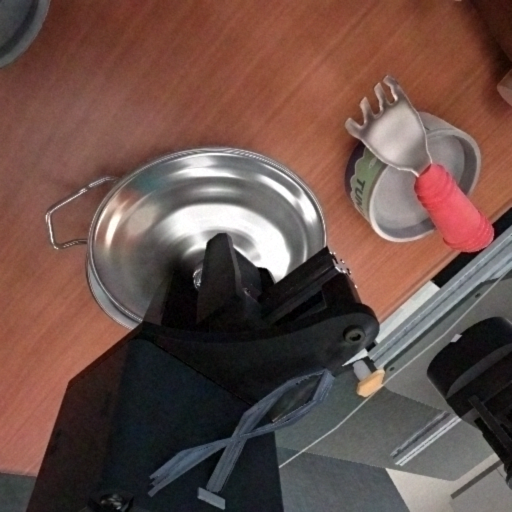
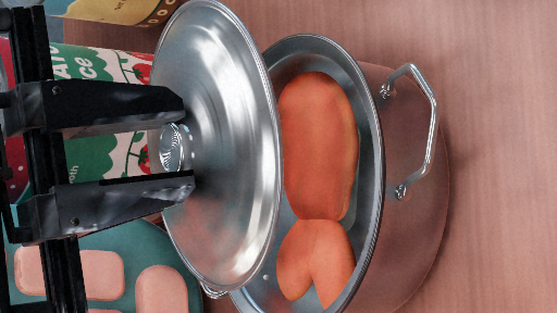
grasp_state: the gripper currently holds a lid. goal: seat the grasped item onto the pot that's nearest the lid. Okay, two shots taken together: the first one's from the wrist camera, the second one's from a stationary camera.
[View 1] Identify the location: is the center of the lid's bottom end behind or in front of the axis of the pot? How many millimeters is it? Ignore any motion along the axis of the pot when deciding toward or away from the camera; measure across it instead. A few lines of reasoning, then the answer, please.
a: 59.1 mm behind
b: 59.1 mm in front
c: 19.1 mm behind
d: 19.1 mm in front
View 1: leading end at (211, 251), pot at (200, 262)
View 2: leading end at (217, 144), pot at (290, 186)
Let g be the gap along the axis, d the offset away from view 1's camera, and s the offset to the right in view 1
s ≈ 6.3 mm
In view 1 it looks -2.5 mm out along the axis: 0.65 g + 0.76 d - 0.02 s = -2.5
In view 2 it looks 24.6 mm out along the axis: 0.83 g - 0.53 d - 0.16 s = 24.6
Solving: g = 18.7 mm, d = -19.1 mm
Answer: d
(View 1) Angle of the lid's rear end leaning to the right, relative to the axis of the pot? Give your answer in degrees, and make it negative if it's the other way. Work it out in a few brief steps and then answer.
Leading end at (211, 251)
10 mm back along its center line: (213, 267)
If it were straight, that would be at (218, 266)
The difference has a component of 4.8 px to the left
At about 2.59 px/mm, that's 4.8 / 2.59 = 1.9 mm
Its rear end leans asin(1.9 / 10) = 11° that way, so its leading end points to the right
Answer: -11
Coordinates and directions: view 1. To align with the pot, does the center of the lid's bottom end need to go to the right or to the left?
left
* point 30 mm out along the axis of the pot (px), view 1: (217, 306)
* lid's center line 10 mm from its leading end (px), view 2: (189, 147)
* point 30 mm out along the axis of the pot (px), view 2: (211, 180)
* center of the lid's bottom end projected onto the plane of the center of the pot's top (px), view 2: (266, 149)
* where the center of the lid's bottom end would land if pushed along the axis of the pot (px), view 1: (200, 226)
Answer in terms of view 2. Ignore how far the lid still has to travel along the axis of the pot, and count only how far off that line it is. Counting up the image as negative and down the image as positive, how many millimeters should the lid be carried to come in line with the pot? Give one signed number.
+11.4 mm
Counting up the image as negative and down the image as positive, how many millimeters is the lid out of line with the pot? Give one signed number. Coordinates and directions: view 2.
-11.4 mm
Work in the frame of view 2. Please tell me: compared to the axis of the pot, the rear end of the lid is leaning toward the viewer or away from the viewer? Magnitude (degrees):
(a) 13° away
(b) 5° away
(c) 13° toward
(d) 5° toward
b
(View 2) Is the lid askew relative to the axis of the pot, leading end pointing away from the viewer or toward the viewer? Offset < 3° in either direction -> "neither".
toward
